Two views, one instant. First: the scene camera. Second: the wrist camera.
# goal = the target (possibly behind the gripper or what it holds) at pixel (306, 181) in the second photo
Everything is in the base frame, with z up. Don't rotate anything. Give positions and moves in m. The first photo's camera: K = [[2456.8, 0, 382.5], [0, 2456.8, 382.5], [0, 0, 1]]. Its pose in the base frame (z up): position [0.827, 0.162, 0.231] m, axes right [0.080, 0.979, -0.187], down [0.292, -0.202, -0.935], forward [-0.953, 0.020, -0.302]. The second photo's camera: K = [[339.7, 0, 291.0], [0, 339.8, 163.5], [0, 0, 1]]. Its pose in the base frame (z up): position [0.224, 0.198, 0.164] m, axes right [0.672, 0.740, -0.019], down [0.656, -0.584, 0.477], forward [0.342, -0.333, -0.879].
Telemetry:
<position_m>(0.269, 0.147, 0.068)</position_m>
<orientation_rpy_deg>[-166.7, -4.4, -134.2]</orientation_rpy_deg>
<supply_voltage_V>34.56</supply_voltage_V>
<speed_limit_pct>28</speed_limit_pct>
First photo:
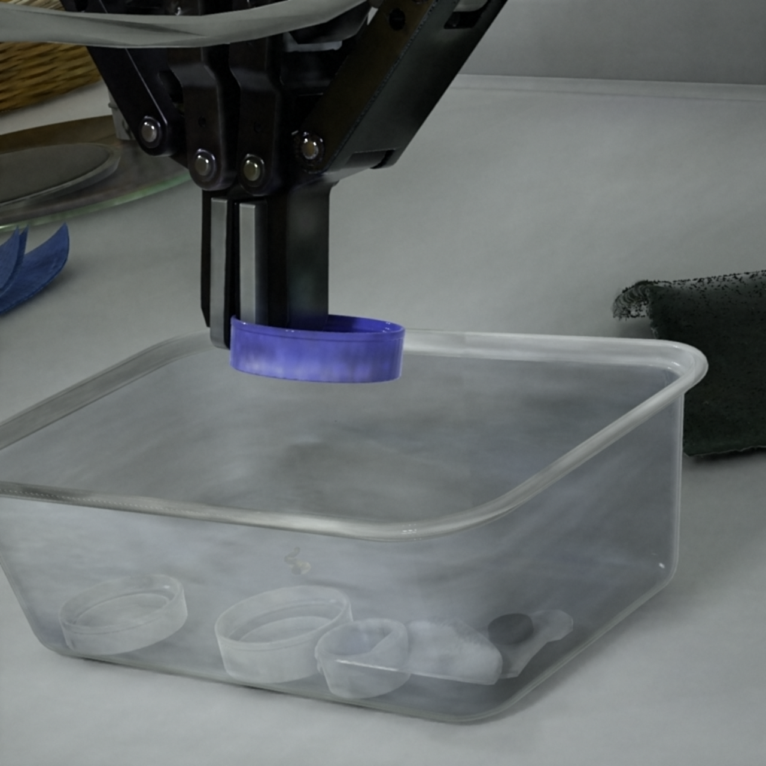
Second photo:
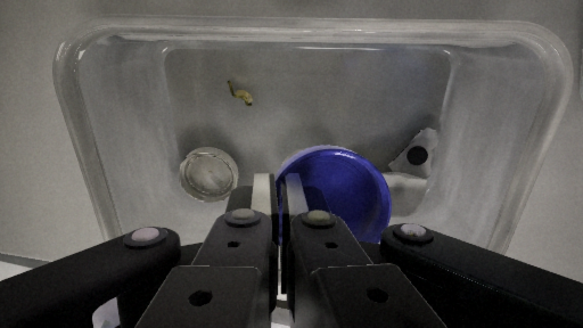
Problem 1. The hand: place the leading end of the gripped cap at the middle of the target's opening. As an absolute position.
(0.264, 0.143, 0.058)
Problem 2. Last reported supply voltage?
34.56 V
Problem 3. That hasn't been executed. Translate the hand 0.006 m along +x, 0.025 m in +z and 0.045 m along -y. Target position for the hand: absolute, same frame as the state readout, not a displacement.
(0.275, 0.102, 0.093)
